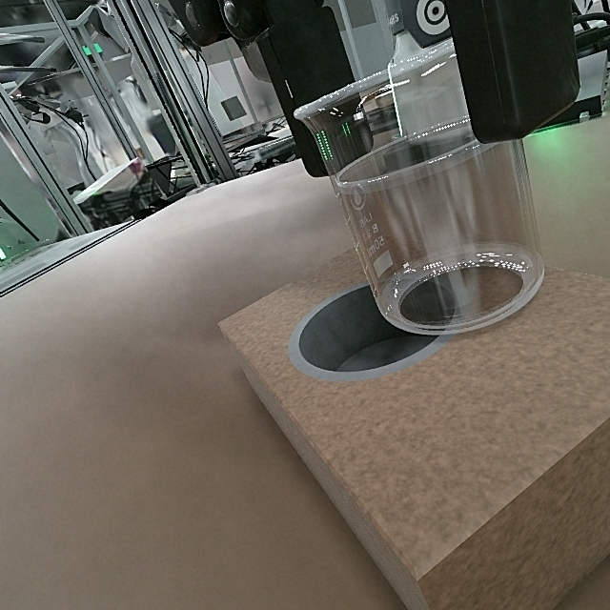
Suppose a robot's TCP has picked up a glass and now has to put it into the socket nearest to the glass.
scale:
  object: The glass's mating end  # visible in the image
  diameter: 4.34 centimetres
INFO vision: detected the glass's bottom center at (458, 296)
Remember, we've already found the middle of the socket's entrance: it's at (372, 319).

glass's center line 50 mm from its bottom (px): (407, 113)
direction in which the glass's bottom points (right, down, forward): [0.38, 0.83, 0.40]
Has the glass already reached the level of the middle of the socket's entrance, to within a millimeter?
yes
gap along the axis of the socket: 0.0008 m
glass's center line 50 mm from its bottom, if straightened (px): (413, 111)
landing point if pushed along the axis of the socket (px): (459, 298)
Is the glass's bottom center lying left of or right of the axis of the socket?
right
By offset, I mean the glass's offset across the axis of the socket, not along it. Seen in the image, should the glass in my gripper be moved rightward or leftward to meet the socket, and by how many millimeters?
Leftward, 24.9 mm
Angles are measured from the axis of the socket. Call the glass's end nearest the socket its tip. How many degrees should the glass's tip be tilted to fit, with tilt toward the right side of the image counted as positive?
-2°
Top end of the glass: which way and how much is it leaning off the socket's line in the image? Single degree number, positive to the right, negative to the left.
-2°
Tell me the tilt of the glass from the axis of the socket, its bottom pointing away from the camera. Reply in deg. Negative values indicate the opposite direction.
-1
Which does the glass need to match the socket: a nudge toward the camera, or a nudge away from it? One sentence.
It needs a nudge away from the camera.
